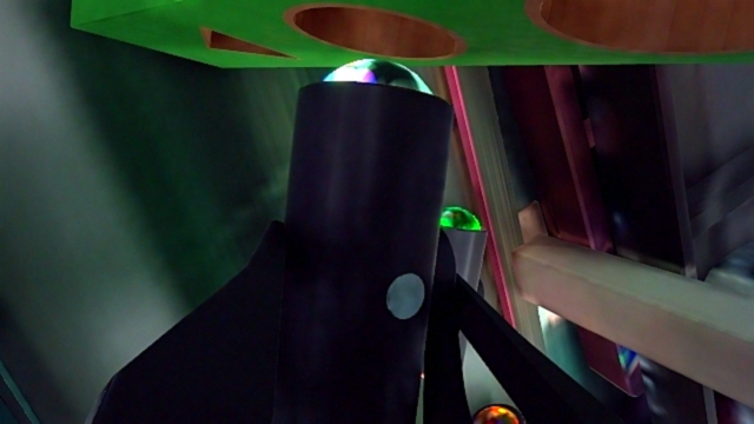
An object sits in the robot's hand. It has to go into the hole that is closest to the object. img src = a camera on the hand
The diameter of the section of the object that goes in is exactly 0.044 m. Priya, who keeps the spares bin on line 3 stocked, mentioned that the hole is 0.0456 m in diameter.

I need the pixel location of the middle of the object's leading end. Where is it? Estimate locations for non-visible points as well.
(381, 63)
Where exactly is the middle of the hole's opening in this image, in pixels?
(375, 36)
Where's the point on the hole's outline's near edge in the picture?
(378, 11)
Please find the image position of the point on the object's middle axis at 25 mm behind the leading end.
(370, 152)
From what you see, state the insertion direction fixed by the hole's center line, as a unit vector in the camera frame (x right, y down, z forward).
[0.16, -0.98, -0.13]
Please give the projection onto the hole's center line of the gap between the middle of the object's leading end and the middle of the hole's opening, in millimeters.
6.6
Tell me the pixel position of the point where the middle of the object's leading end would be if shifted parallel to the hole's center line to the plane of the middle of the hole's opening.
(384, 38)
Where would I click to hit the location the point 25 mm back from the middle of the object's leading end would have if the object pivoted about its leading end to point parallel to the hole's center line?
(367, 151)
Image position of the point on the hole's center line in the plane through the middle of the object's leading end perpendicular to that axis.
(372, 60)
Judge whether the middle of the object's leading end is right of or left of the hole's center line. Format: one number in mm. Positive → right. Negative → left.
2.6
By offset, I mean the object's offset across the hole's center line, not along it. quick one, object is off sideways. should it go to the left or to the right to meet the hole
to the left
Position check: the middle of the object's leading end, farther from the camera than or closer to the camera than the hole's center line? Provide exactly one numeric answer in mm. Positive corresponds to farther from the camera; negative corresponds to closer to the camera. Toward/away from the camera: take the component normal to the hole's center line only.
0.7
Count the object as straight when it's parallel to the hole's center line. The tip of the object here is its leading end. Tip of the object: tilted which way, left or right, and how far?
2° to the left
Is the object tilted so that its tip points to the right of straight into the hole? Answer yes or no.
no
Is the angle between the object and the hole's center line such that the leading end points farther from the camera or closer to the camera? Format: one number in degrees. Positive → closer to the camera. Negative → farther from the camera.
-4
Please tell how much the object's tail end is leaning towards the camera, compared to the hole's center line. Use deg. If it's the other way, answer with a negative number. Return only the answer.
4
